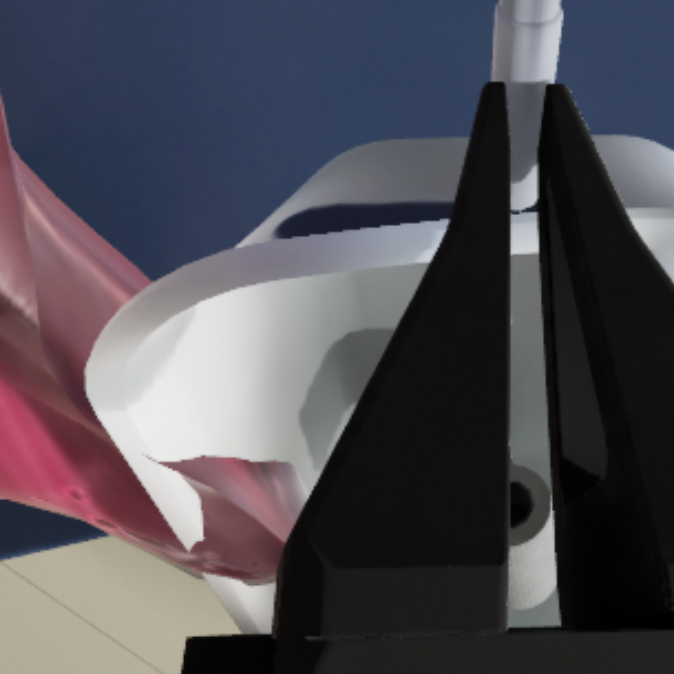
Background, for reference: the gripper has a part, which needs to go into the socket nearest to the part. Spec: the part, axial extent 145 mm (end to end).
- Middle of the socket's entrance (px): (508, 504)
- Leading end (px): (512, 196)
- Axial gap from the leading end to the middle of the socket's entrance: 109 mm
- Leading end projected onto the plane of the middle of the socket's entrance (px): (552, 507)
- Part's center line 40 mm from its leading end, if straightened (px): (488, 7)

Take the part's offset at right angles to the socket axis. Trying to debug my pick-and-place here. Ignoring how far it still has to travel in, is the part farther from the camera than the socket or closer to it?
Closer

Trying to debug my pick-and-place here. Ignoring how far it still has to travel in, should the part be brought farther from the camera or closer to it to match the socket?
Farther

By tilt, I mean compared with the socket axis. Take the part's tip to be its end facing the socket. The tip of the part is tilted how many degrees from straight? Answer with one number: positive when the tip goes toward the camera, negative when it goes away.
-7°

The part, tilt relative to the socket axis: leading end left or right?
Left

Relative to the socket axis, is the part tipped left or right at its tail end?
Right
